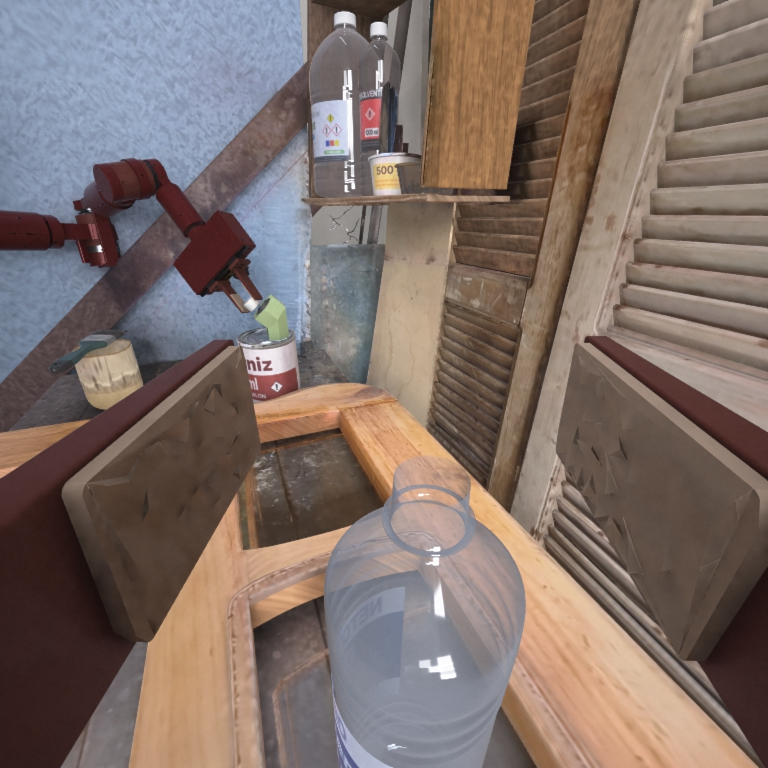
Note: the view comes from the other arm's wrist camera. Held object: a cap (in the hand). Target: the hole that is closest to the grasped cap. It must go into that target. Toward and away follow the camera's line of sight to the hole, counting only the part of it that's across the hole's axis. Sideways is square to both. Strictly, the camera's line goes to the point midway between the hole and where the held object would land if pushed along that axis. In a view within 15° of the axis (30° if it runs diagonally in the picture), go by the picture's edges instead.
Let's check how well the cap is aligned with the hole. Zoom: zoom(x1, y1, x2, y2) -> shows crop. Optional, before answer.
zoom(210, 250, 310, 350)
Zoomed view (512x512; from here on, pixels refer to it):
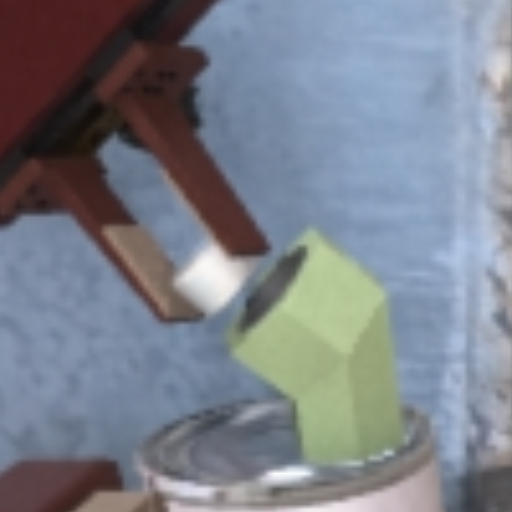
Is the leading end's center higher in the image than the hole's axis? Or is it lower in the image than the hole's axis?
Lower
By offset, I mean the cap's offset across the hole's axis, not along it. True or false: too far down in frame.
True
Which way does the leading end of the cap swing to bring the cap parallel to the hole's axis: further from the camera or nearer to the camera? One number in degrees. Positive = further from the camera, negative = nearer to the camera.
+5
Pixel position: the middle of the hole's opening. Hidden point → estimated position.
(272, 289)
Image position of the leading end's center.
(235, 286)
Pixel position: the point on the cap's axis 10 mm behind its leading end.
(213, 267)
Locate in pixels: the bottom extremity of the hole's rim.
(244, 325)
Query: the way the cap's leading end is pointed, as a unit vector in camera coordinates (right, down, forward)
[0.67, 0.59, 0.45]
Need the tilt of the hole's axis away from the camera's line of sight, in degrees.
78
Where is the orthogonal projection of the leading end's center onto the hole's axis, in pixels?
(255, 277)
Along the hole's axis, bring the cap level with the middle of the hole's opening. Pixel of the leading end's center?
(252, 298)
